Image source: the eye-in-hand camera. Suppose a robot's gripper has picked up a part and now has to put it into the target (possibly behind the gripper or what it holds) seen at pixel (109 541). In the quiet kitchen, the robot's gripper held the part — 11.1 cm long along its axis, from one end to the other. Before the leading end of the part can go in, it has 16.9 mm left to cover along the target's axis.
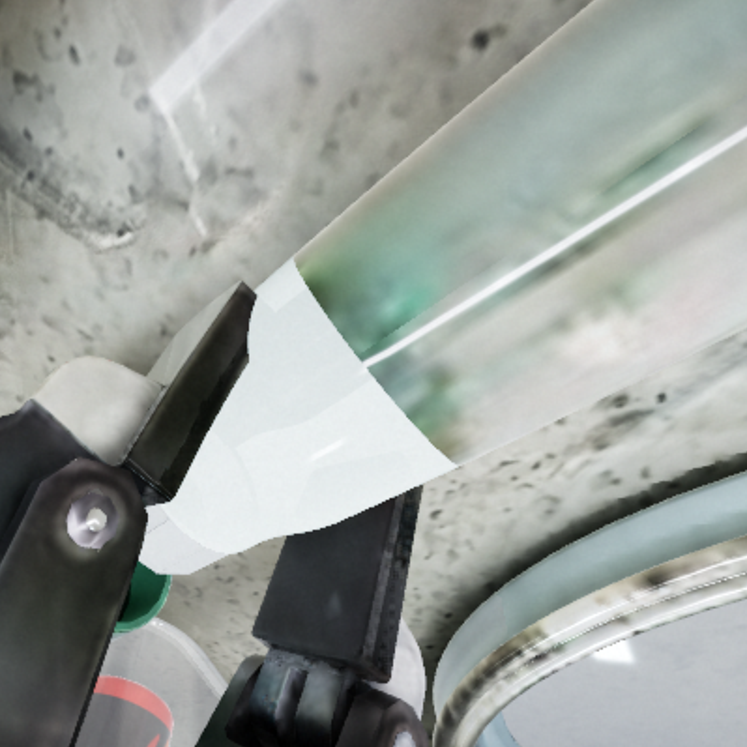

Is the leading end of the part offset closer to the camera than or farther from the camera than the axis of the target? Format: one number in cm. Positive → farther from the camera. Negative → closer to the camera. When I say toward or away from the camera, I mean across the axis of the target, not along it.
+0.4

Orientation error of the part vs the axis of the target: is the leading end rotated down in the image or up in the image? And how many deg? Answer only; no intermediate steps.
up, 1°

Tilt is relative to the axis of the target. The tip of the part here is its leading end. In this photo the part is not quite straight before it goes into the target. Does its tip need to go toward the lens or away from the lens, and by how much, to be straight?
Toward the lens, 2°

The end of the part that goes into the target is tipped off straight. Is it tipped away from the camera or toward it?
away
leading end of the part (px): [157, 497]
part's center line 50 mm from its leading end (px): [345, 369]
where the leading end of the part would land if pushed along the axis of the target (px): [114, 528]
